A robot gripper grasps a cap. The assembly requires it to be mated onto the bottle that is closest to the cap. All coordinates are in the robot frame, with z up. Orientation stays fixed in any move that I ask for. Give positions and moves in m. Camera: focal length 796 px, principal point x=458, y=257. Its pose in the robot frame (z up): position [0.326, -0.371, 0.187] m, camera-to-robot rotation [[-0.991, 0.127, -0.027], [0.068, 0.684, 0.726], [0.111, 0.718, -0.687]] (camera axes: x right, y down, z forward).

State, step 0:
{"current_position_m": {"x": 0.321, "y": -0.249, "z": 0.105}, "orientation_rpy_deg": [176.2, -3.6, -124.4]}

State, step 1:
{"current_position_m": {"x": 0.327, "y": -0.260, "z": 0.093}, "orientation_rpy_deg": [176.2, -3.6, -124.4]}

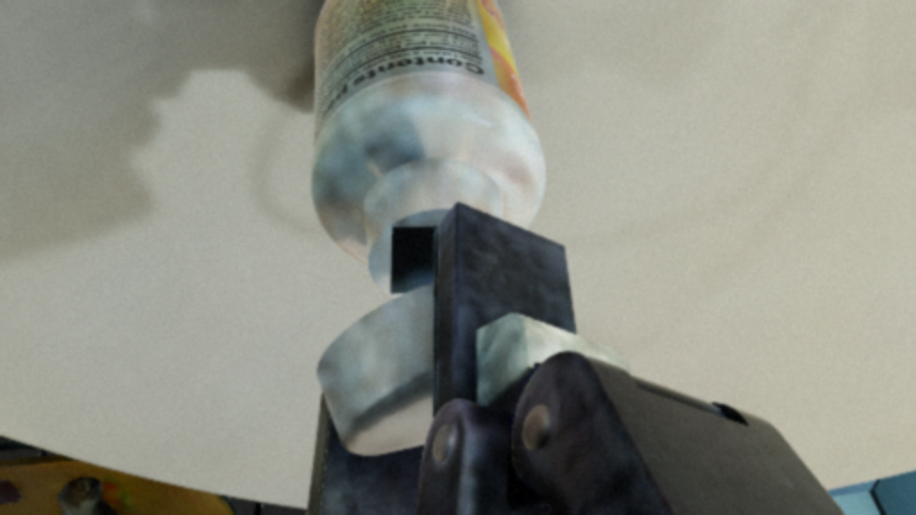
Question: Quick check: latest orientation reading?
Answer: [176.2, -3.6, -124.4]
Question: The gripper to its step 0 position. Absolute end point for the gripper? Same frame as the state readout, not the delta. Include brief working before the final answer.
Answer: Now at {"x": 0.327, "y": -0.260, "z": 0.093}
Move by {"x": -0.006, "y": 0.011, "z": 0.012}
x: 0.327 - 0.006 = 0.321
y: -0.260 + 0.011 = -0.249
z: 0.093 + 0.012 = 0.105
=> {"x": 0.321, "y": -0.249, "z": 0.105}
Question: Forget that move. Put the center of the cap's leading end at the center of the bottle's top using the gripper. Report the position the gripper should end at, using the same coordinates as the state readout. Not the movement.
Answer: {"x": 0.323, "y": -0.244, "z": 0.060}
